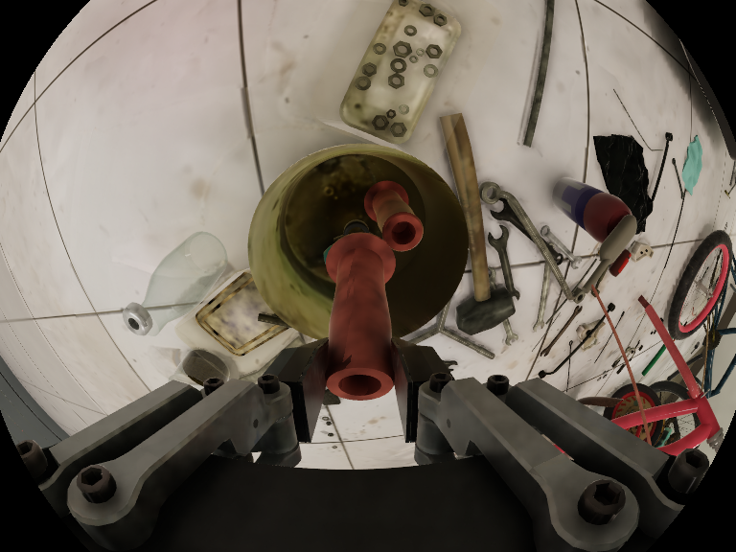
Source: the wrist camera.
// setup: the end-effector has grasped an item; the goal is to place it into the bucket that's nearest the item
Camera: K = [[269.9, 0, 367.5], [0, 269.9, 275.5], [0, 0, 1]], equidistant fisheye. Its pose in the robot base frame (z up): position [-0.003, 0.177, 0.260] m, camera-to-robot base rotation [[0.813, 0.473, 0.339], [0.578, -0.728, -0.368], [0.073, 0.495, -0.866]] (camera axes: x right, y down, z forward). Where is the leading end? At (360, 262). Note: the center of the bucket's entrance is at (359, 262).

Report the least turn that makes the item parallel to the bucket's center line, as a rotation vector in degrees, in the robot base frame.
[-7, -1, 0]

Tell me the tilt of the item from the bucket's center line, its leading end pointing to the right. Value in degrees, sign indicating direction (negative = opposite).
+4

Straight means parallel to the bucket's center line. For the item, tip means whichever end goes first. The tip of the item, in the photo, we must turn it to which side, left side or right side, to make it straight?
left

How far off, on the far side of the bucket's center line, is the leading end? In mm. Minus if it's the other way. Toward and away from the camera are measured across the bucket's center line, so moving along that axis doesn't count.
-11

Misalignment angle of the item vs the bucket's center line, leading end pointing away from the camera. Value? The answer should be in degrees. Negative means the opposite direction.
-7

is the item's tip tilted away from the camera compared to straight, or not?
no

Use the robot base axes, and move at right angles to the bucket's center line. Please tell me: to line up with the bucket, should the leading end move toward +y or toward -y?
-y

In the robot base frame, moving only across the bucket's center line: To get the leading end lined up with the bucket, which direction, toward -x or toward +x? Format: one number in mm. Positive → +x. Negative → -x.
+7

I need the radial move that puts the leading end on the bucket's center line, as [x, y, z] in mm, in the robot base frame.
[6.5, -8.7, 0.0]

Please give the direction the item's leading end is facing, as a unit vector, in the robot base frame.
[-0.02, 0.13, -0.99]
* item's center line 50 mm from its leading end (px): (360, 320)
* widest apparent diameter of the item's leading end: 68 px
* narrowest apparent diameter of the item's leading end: 56 px
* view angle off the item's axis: 34°
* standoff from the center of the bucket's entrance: 21 mm
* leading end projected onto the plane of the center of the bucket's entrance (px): (359, 248)
